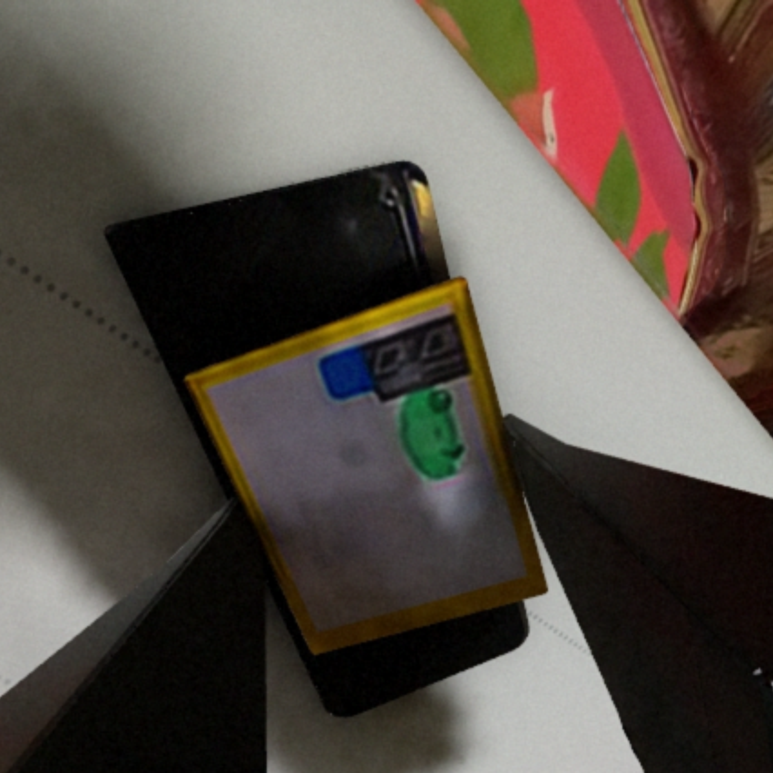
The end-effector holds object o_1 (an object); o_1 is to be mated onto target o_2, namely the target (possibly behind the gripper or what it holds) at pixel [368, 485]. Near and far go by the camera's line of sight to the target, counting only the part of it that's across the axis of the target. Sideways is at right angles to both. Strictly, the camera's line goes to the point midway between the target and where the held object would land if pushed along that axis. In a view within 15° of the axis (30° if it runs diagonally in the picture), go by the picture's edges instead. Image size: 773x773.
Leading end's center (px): (378, 484)
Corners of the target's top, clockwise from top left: (98, 230), (421, 137), (535, 644), (331, 728)
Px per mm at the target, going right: 3.7
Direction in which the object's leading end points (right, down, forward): [0.03, -0.31, 0.95]
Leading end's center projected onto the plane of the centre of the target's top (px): (369, 466)
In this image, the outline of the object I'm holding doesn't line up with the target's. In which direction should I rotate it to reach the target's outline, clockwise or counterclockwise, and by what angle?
Clockwise, 2°.
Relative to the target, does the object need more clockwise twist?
Yes.
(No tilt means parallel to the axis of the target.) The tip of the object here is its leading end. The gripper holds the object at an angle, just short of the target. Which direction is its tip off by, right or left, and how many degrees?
Right, 13 degrees
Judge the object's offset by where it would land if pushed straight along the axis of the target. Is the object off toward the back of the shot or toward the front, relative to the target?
Toward the front
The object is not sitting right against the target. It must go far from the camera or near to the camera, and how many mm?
Far from the camera, by 5 mm.
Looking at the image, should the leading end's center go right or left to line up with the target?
Left
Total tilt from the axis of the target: 14°
